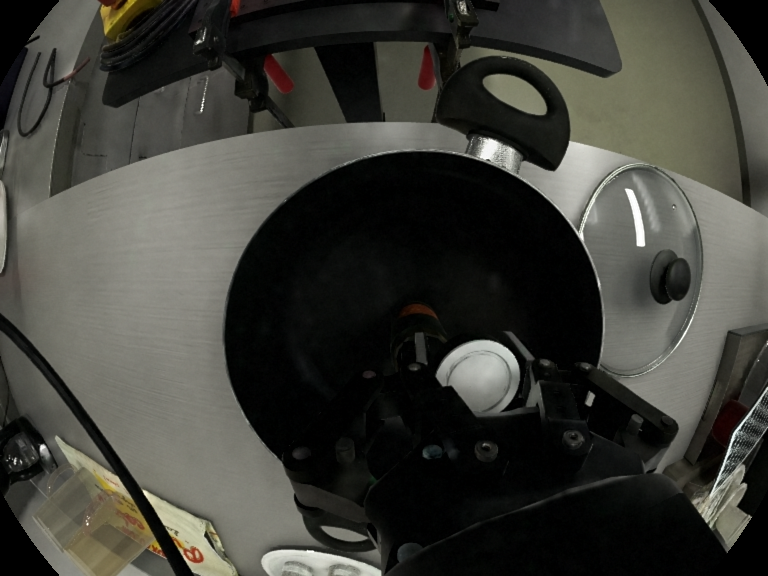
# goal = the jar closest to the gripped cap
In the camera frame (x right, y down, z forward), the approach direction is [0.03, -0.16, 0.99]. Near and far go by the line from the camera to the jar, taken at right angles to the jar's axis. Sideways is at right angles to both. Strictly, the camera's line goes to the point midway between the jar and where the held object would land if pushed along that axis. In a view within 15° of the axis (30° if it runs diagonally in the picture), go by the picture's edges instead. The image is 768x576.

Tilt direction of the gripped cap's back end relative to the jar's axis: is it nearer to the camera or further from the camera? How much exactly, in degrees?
nearer, 3°

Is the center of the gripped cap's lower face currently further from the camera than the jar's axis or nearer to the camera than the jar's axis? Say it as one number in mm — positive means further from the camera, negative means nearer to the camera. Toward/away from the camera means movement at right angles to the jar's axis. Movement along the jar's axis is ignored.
-1.4

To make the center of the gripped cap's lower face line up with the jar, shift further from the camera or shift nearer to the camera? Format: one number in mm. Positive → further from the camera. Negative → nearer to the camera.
1.4
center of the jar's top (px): [423, 361]
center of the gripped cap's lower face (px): [470, 371]
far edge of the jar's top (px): [433, 385]
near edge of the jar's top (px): [412, 335]
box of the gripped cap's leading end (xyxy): [430, 331, 508, 407]
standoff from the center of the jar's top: 35.8 mm
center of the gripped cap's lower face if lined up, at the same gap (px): [430, 390]
